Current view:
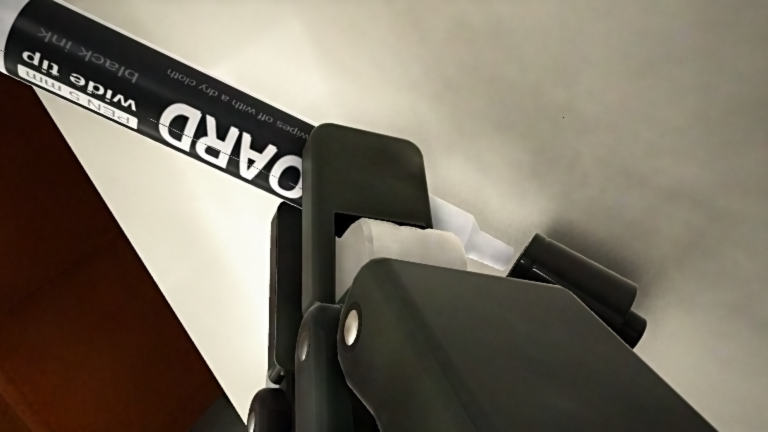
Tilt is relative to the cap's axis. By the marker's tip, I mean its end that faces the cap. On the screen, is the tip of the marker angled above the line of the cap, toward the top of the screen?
Yes
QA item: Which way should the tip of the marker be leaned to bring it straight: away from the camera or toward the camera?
The tip should be leaned 20° toward the camera.
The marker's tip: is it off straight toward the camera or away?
Away, by 20°.
